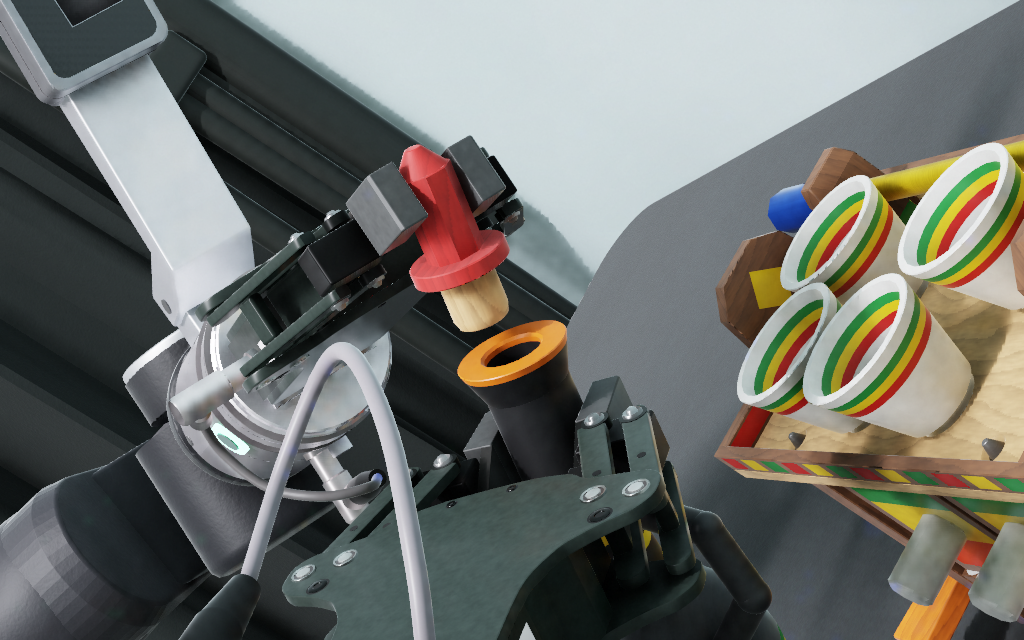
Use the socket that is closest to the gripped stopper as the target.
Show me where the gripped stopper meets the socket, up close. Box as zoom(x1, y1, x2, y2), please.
zoom(350, 90, 670, 410)
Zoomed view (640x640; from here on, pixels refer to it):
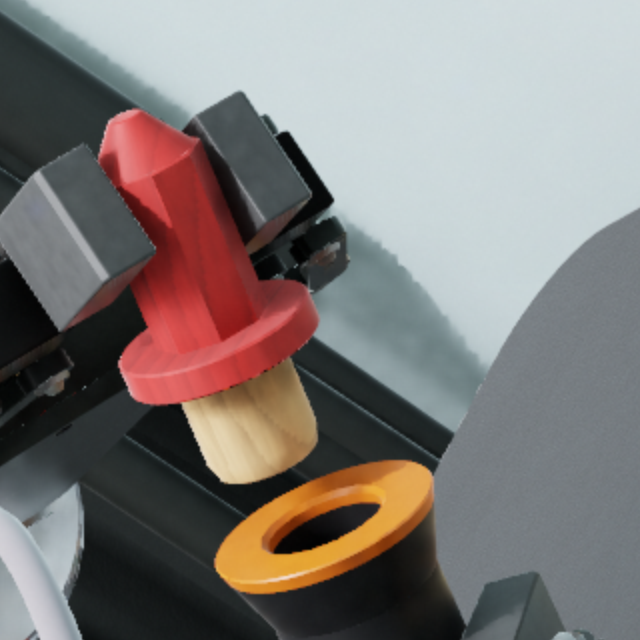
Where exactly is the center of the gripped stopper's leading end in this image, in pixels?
(268, 459)
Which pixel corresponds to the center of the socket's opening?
(322, 519)
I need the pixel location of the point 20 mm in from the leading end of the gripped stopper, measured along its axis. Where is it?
(206, 311)
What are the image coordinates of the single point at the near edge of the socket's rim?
(332, 539)
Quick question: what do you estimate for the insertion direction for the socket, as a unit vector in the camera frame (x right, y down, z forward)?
[0.38, 0.86, 0.34]
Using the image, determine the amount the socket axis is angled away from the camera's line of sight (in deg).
69
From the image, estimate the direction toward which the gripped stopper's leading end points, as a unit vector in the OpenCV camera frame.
[0.36, 0.87, 0.35]
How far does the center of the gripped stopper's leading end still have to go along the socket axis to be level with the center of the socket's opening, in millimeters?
7.1 mm
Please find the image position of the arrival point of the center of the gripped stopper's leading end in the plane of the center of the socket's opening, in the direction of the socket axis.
(291, 510)
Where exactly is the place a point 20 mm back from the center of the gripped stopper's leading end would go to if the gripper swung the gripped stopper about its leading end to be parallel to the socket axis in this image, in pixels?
(203, 311)
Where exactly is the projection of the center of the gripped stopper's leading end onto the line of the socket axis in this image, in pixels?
(300, 467)
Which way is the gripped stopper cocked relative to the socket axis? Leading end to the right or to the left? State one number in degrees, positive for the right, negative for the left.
-1
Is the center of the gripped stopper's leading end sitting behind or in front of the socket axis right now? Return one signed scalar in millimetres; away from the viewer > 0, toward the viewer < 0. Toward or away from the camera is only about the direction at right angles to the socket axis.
7.1
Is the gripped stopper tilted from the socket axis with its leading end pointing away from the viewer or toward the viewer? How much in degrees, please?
1° away
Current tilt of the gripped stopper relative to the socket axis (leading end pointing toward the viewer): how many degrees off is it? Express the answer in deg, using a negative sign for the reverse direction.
-1
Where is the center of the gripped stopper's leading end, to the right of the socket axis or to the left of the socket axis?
Left
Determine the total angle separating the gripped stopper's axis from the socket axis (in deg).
1
